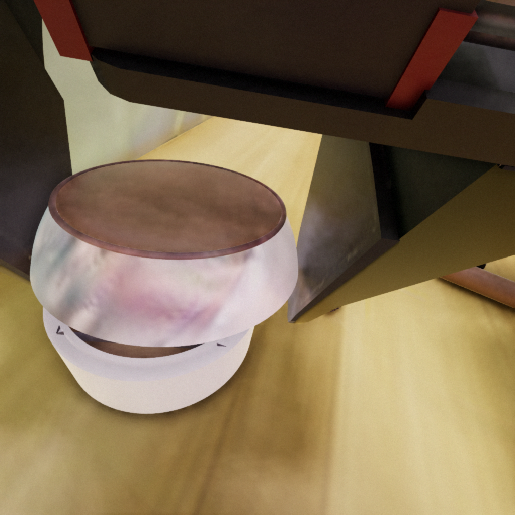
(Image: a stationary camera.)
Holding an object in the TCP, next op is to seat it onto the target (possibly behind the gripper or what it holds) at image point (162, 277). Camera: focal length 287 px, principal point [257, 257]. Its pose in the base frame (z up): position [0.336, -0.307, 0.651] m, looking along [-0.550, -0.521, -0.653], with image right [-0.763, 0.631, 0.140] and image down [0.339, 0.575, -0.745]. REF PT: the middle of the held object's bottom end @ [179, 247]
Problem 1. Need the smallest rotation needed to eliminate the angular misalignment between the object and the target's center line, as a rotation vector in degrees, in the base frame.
[-5, 5, 0]
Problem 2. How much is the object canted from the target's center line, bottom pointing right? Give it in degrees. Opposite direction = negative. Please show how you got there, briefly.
Bottom at [179, 247]
10 mm back along its center line: [179, 219]
If it were straight, that would be at [178, 221]
The difference has a component of 1.6 px right
At about 3.53 px/mm, that's 1.6 / 3.53 = 0.5 mm
Its tail end leans asin(0.5 / 10) = 3° that way, so its bottom points left
Answer: -3
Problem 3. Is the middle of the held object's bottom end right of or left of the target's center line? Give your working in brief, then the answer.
Bottom at [179, 247], target at [162, 277]
Gap along the axis ≈ 20.3 mm
Pushed straight on, it lands at [181, 290]
Its miss has a component of 18.4 px right
Scale that way ≈ 2.86 px/mm
Offset = 18.4 / 2.86 = 6.4 mm
Answer: Right
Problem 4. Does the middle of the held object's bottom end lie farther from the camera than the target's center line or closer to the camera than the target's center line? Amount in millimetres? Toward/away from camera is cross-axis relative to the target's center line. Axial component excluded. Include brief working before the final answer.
Bottom at [179, 247], target at [162, 277]
Gap along the axis ≈ 20.3 mm
Pushed straight on, it lands at [181, 290]
Its miss has a component of 15.0 px closer to the camera
Scale that way ≈ 2.0 px/mm
Offset = 15.0 / 2.0 = 7.5 mm
Answer: Closer, 7.5 mm
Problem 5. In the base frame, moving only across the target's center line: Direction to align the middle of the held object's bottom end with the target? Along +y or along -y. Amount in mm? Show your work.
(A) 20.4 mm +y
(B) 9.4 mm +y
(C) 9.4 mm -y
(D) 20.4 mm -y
Move right ≈ -6.4 mm, along [-0.91, 0.41, 0.00]
Move farther from the camera ≈ 7.5 mm, along [-0.41, -0.91, 0.00]
y: -6.4 × 0.41 + 7.5 × -0.91 = -9.4 mm
Answer: C
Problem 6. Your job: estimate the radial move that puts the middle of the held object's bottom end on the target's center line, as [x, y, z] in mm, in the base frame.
[2.8, -9.5, 0.0]
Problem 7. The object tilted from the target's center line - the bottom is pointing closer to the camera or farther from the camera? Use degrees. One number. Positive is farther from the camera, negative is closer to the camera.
-7
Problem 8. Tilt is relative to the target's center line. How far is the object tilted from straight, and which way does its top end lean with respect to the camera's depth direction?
7 degrees, top end away from the camera
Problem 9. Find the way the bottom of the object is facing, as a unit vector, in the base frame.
[0.09, 0.09, -0.99]
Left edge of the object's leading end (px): [35, 251]
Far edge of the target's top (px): [159, 223]
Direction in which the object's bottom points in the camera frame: [-0.15, 0.82, 0.55]
